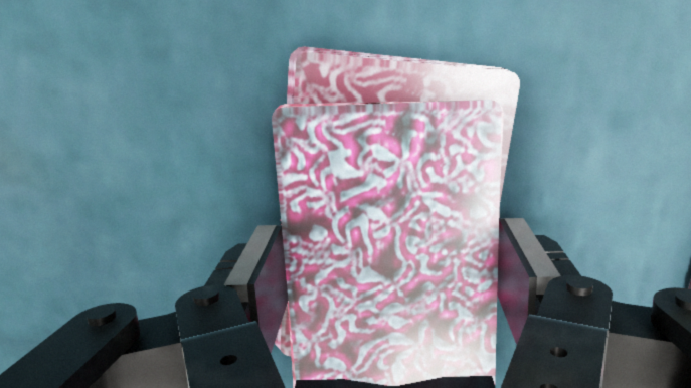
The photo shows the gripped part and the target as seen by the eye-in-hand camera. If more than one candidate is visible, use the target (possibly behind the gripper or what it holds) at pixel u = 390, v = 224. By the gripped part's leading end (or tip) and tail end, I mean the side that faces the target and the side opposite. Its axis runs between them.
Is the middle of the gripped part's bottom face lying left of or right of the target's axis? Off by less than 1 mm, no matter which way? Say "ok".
ok
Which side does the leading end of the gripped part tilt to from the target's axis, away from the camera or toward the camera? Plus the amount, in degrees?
0°
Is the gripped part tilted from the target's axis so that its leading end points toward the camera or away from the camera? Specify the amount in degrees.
0°
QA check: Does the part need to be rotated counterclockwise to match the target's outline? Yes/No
No
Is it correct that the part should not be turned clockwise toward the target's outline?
No
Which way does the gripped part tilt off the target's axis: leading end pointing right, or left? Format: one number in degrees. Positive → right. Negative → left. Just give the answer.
1
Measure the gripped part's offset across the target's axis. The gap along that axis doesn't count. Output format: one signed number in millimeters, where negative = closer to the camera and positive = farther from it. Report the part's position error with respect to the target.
10.5
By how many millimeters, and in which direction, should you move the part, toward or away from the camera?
10.5 mm toward the camera
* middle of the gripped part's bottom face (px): (390, 264)
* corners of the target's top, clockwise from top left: (292, 48), (523, 71), (472, 372), (275, 355)
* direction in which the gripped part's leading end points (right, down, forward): [0.01, -0.28, 0.96]
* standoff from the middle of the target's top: 3.0 mm
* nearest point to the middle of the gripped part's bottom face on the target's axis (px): (390, 228)
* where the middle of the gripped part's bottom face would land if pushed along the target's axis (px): (390, 259)
